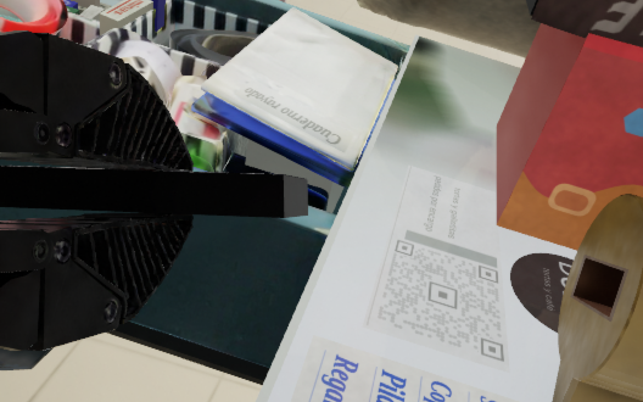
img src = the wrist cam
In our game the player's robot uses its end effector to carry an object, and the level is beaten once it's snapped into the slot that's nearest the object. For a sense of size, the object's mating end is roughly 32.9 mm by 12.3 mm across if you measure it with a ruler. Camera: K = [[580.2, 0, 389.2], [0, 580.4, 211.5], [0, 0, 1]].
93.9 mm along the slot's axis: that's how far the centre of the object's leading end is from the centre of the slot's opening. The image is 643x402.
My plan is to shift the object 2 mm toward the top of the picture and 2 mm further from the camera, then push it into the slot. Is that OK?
Not yet. That move goes the wrong way. Swing the object's tail end 15° toward the top of the picture and 4° nearer to the camera, pivoting on its leading end. Move the object 2 mm toward the top of the picture and 2 mm nearer to the camera. Then push it straight in.
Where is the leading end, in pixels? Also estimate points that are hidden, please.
(299, 196)
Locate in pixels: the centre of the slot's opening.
(596, 284)
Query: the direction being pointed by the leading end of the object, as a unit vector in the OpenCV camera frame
[1.00, 0.03, -0.08]
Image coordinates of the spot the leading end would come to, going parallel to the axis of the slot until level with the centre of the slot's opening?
(592, 289)
